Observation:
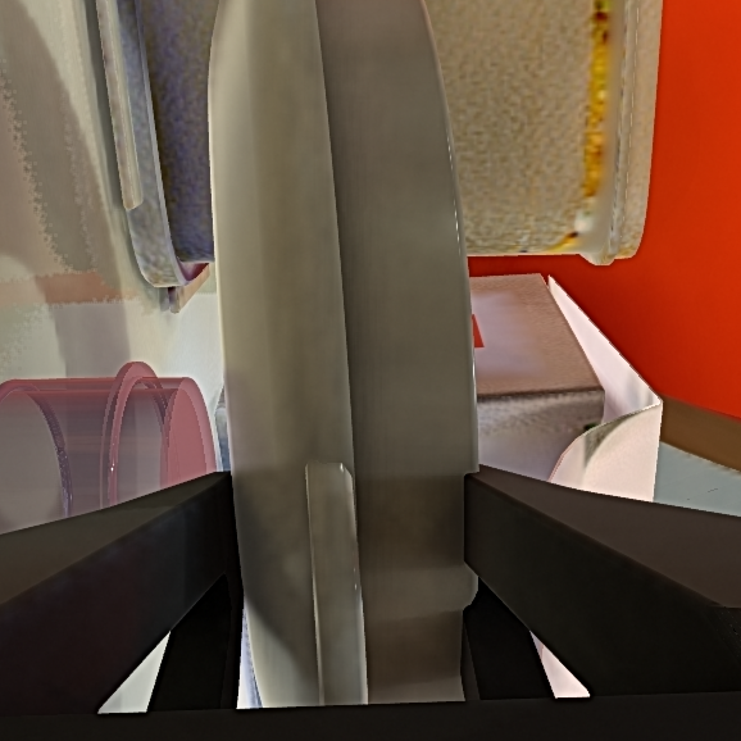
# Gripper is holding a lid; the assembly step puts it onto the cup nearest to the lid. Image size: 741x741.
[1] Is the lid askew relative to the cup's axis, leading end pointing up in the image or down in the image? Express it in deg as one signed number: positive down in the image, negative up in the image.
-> 1.0
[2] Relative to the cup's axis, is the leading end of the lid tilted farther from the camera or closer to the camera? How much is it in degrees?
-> 6.7 degrees closer
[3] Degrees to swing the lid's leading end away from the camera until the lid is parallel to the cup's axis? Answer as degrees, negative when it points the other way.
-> 6.7
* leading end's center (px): [238, 383]
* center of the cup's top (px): [196, 499]
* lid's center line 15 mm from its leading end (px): [330, 376]
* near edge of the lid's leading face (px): [218, 352]
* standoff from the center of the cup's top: 7.8 mm
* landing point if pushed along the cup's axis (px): [192, 385]
